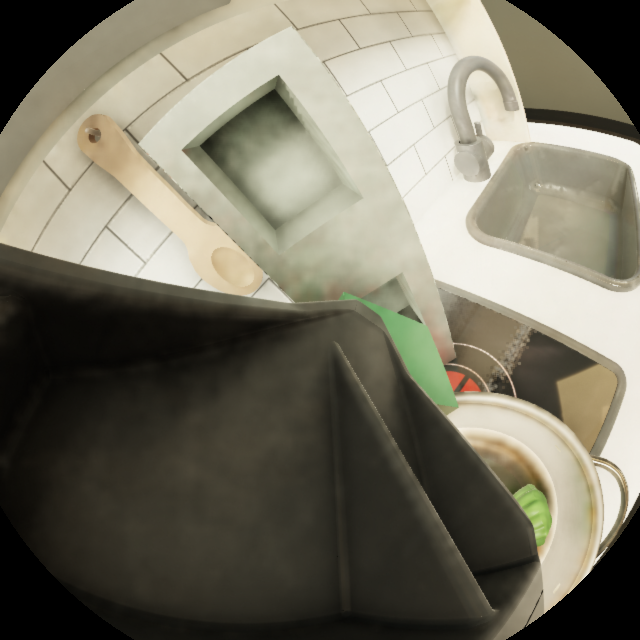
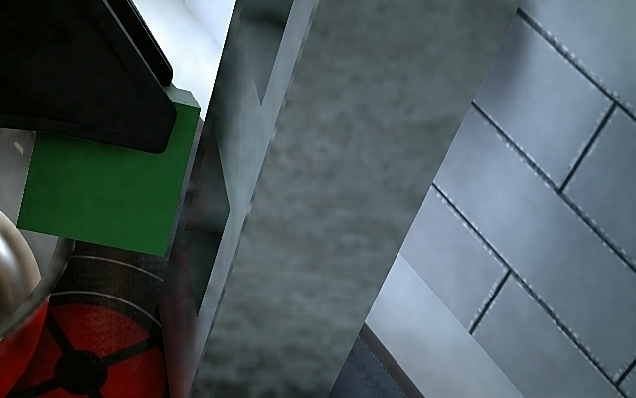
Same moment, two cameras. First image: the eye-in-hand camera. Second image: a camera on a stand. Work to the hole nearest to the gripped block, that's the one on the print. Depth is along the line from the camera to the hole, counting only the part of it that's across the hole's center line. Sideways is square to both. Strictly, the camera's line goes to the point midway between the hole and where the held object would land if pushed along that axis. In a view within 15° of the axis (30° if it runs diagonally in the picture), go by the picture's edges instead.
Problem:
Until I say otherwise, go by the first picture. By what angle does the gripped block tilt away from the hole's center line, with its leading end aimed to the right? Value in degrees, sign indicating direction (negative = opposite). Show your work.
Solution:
Leading end at (370, 333)
10 mm back along its center line: (374, 353)
If it were straight, that would be at (379, 352)
The difference has a component of 4.6 px to the left
At about 2.75 px/mm, that's 4.6 / 2.75 = 1.7 mm
Its back end leans asin(1.7 / 10) = 10° that way, so its leading end points to the right
Final answer: 10
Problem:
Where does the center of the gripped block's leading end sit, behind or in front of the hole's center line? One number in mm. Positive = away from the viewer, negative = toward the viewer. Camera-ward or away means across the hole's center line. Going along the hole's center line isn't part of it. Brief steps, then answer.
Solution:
The first picture: leading end at (370, 333), hole at (387, 324)
The second picture: leading end at (177, 171), hole at (204, 221)
Let g be the gap along the axis, d the offset away from the first picture's camera, and s the offset to the right in the first picture
s ≈ -8.1 mm
In the first picture it looks -0.5 mm out along the axis: 0.77 g + 0.63 d + 0.03 s = -0.5
In the second picture it looks 7.3 mm out along the axis: 0.97 g + 0.18 d - 0.14 s = 7.3
Solving: g = 8.3 mm, d = -10.6 mm
Final answer: -10.6
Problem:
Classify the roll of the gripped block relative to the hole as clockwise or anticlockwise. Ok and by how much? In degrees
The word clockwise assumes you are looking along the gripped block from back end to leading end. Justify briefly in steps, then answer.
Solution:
Across its leading end, its midline runs from (325, 318) to (406, 346)
Matched to the hole, that would run from (346, 301) to (387, 358)
So it's rolled about 31° anticlockwise
Final answer: anticlockwise, 31 deg
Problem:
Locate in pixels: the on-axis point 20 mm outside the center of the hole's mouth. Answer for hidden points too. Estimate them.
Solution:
(406, 359)
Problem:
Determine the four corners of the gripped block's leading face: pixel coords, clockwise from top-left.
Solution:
(343, 291), (427, 325), (388, 364), (310, 341)
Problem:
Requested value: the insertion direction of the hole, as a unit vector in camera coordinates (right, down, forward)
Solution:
[-0.20, -0.65, 0.73]
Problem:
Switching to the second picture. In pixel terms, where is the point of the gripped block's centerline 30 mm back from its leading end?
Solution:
(61, 146)
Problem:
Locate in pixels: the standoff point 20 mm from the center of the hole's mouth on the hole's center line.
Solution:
(129, 219)
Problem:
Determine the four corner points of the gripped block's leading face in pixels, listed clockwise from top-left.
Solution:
(190, 90), (201, 108), (164, 256), (157, 226)
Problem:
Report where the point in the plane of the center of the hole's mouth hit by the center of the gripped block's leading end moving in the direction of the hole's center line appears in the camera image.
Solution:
(208, 172)
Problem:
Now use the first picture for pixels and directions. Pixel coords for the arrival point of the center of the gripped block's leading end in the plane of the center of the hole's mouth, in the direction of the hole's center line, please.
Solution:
(363, 319)
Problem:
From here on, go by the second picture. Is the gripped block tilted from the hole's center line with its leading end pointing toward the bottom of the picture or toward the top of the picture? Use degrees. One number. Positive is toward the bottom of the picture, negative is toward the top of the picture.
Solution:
10
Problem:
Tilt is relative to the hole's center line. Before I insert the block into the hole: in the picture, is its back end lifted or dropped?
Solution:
Lifted
